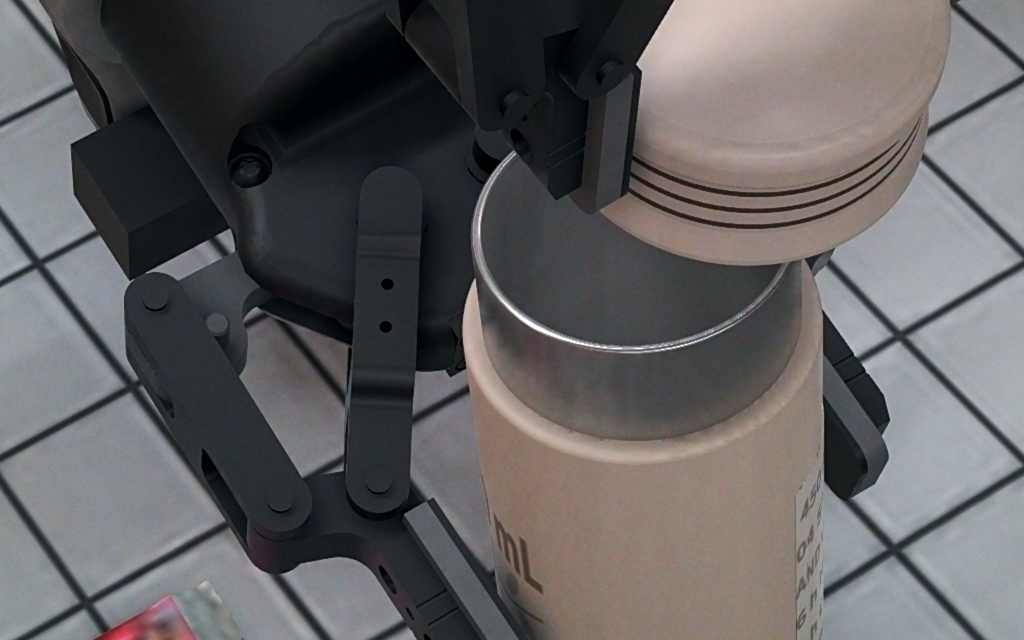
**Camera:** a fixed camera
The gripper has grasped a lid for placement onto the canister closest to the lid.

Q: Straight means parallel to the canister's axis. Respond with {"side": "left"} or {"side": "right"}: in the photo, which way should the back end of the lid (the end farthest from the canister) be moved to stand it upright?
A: {"side": "left"}

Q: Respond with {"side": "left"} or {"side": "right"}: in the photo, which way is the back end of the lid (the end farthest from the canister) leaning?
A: {"side": "right"}

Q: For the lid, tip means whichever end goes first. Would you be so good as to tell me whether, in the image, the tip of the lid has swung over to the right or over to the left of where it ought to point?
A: It has swung 6° over to the left.

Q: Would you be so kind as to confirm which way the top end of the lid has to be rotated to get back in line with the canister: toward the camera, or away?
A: Away

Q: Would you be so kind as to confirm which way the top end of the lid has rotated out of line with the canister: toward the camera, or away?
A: Toward

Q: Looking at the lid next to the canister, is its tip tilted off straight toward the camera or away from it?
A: Its tip is tilted off away from the camera.

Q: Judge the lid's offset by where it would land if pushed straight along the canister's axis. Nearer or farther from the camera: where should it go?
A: nearer

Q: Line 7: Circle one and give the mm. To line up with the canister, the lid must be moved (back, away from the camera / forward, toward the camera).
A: Forward, toward the camera, 10.4 mm

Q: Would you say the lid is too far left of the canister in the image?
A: No
